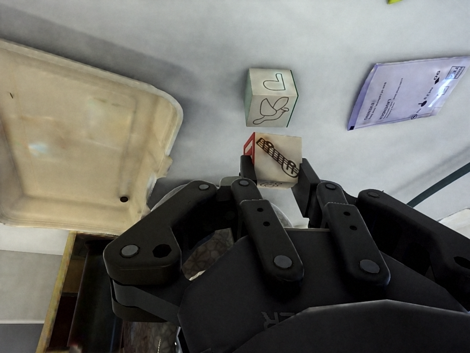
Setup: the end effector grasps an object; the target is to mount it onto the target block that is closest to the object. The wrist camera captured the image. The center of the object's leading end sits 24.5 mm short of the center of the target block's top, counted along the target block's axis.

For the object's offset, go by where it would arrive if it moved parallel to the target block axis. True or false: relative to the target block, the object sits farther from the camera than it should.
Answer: True
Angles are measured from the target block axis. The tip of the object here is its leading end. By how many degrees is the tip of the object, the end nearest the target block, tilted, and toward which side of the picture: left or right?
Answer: 12.0° to the right
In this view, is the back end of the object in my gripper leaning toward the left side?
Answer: Yes
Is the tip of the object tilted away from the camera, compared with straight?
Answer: No
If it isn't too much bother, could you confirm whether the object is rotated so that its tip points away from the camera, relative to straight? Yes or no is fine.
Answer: No
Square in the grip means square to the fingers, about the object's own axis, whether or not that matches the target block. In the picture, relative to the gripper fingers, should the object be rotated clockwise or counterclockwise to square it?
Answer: It should be rotated counterclockwise.
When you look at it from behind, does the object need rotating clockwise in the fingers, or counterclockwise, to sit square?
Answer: counterclockwise
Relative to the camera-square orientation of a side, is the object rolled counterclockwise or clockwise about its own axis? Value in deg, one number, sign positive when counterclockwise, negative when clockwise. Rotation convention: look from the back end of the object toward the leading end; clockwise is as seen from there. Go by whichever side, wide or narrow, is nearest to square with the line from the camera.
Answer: -17.1
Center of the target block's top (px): (271, 112)
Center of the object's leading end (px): (271, 141)
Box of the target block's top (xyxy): [246, 93, 298, 128]
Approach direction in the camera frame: [-0.07, -0.82, 0.57]
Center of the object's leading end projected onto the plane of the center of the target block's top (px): (265, 115)
